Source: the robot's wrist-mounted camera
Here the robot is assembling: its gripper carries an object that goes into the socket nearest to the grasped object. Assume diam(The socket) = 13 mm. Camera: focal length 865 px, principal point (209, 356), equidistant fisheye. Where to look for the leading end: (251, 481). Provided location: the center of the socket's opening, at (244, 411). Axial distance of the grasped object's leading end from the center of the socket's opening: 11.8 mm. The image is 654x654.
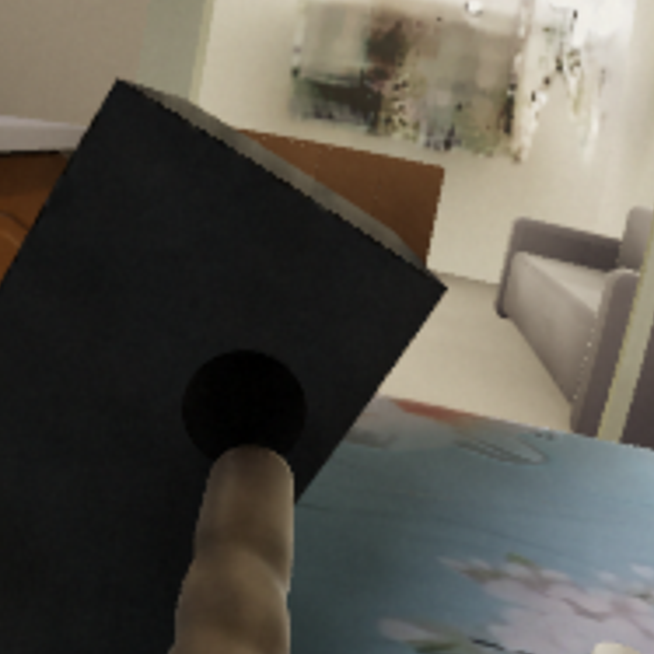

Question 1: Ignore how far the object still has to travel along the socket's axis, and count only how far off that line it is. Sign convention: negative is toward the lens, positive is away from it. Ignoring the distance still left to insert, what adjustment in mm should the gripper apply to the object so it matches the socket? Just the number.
-2.6

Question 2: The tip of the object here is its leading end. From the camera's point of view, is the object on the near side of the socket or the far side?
The far side.

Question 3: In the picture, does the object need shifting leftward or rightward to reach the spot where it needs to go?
It needs shifting leftward.

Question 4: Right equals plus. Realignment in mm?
-1.9 mm

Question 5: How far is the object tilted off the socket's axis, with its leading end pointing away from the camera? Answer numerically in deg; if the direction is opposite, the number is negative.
0
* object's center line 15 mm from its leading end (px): (241, 558)
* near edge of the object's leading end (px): (258, 442)
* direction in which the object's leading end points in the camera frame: [0.10, -0.26, 0.96]
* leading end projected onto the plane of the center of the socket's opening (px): (257, 437)
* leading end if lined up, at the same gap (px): (235, 451)
